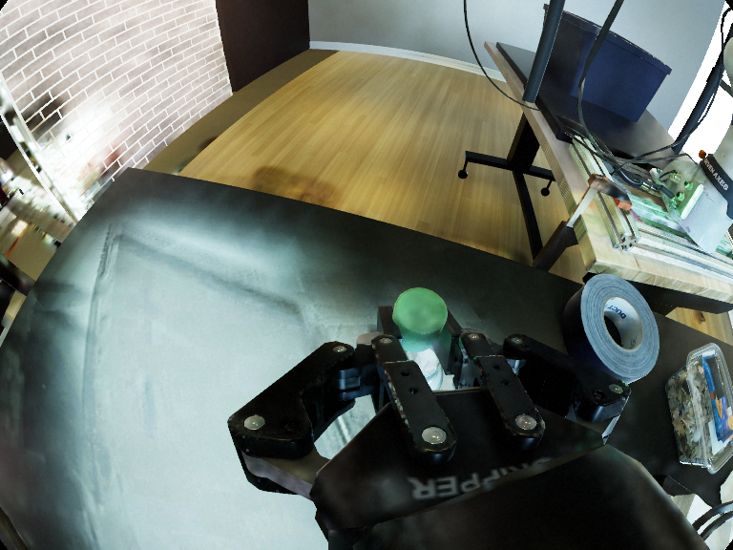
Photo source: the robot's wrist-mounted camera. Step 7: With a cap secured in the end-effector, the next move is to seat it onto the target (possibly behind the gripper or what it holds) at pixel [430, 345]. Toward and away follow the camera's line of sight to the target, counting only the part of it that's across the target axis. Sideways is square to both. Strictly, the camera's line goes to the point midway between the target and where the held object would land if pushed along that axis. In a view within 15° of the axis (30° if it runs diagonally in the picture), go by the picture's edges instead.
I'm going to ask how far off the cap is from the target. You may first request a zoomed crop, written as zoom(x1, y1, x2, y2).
zoom(360, 270, 490, 400)
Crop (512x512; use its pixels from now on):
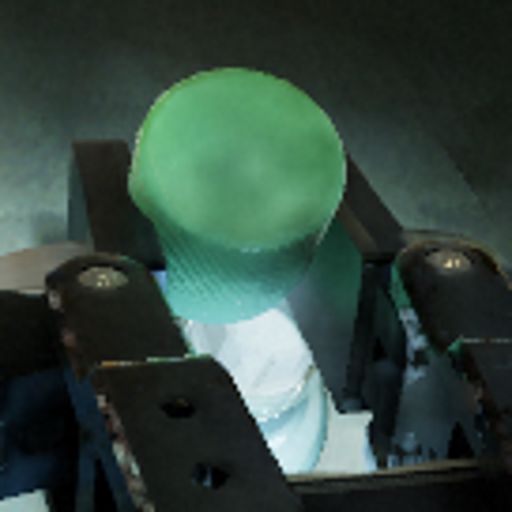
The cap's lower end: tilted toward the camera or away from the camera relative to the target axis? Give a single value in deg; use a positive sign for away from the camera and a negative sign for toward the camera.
-2.5
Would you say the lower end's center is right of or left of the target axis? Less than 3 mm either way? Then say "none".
Left
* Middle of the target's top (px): (280, 295)
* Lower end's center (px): (214, 238)
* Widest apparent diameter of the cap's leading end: 187 px
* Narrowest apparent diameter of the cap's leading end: 166 px
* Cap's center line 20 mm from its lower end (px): (240, 164)
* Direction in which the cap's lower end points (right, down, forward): [-0.03, 0.58, 0.81]
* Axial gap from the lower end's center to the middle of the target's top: 21.7 mm
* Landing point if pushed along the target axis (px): (191, 295)
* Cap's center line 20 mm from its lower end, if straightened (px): (240, 171)
